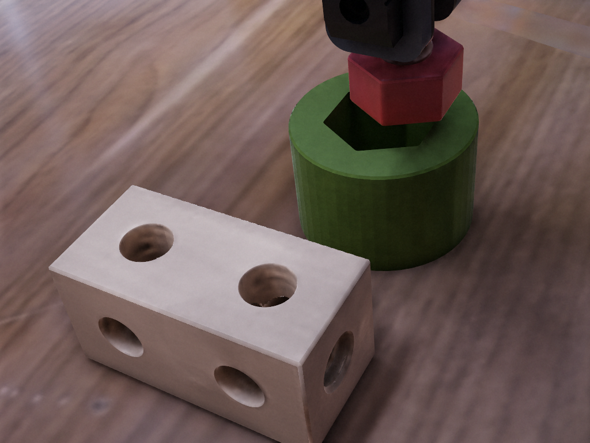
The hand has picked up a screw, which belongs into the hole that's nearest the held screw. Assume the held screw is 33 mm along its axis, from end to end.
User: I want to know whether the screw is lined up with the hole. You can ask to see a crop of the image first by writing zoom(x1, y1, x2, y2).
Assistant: zoom(260, 0, 590, 330)
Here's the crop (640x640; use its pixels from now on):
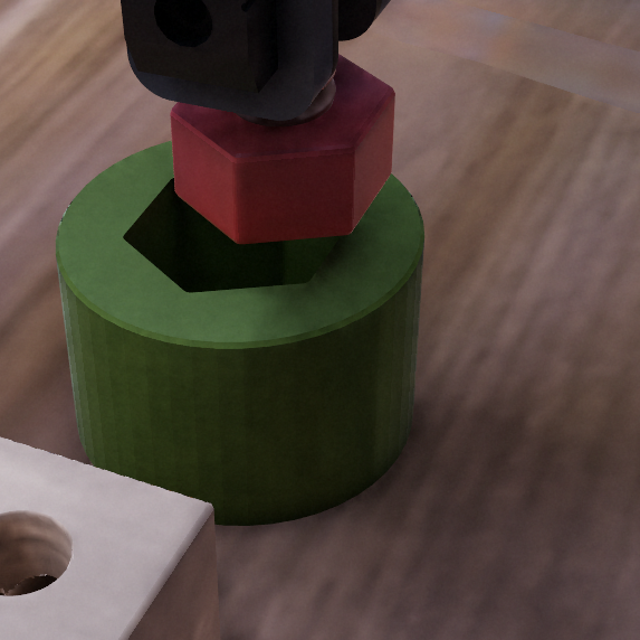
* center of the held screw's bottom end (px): (282, 186)
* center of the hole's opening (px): (237, 227)
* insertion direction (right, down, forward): [0.10, 0.74, 0.67]
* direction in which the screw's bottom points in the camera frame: [0.10, 0.73, 0.68]
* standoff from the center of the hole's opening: 7.8 mm
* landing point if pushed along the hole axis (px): (283, 239)

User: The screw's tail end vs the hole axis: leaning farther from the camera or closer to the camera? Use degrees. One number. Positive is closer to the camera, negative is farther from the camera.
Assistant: +1

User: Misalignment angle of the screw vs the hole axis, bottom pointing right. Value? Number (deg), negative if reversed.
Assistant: 0

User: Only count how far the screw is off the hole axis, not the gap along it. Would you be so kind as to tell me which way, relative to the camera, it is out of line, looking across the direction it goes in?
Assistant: Toward the camera

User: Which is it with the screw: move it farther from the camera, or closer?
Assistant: Move it farther from the camera, 2.9 mm.
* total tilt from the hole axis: 1°
